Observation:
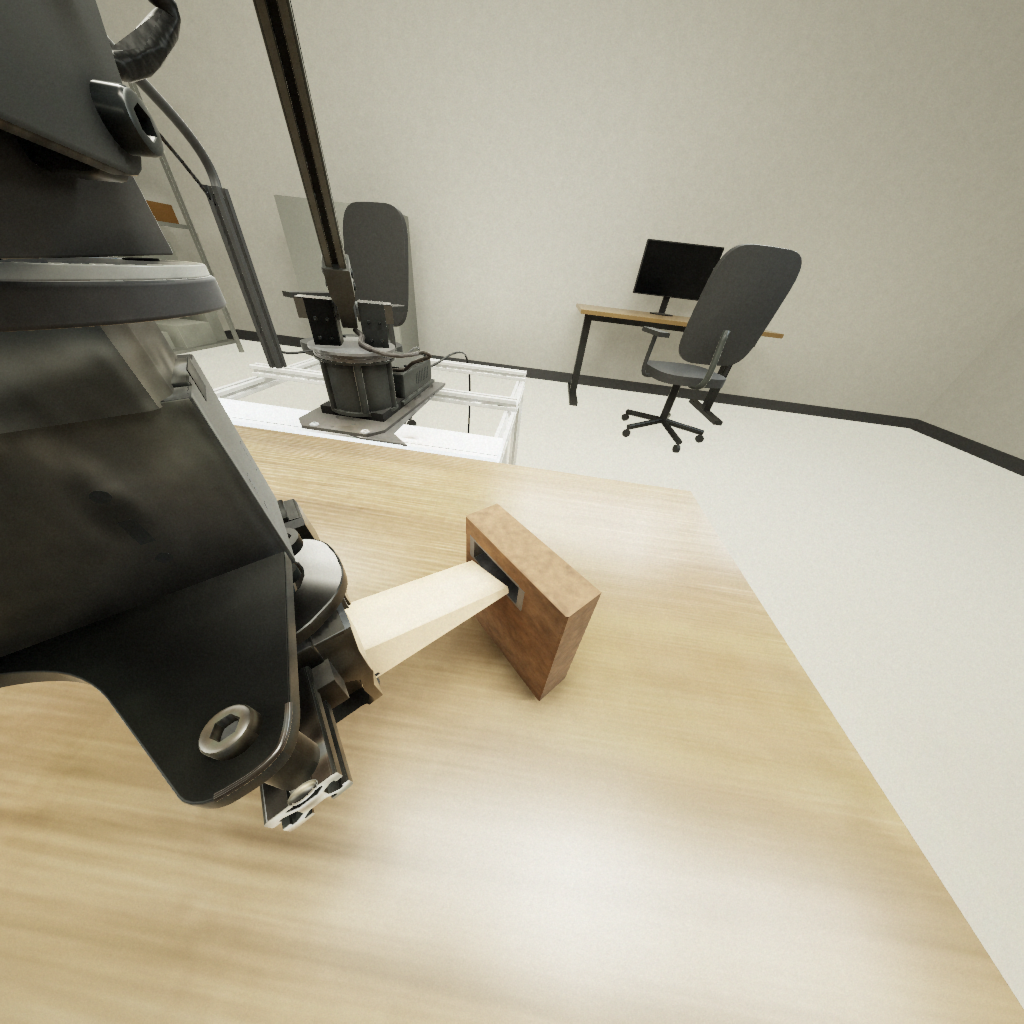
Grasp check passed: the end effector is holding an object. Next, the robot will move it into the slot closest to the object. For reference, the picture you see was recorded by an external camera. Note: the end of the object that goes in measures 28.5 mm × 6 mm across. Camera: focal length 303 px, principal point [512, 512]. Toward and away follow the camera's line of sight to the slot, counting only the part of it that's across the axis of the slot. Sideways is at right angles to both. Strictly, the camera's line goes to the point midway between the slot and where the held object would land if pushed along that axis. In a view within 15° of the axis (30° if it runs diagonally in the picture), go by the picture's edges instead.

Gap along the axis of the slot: 0.6 mm
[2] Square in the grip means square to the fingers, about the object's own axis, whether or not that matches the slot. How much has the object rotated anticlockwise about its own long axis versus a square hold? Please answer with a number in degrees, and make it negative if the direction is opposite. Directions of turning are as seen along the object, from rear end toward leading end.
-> 16
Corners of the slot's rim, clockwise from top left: [474, 540], [518, 587], [516, 604], [474, 557]
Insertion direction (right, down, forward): [0.78, -0.32, 0.53]
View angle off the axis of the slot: 65°
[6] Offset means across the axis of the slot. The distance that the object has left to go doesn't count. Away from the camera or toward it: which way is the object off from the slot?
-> away
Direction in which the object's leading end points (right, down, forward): [0.78, -0.28, 0.56]
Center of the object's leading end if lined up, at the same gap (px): [493, 571]
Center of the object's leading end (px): [490, 575]
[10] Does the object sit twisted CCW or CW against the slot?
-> It sits twisted 15° CCW.
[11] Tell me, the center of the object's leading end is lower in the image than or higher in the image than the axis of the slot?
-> Lower
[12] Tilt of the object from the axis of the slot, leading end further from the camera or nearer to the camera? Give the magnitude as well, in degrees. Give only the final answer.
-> 2° further
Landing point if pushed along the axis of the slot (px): [491, 574]
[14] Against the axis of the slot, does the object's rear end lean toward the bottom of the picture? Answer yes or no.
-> No
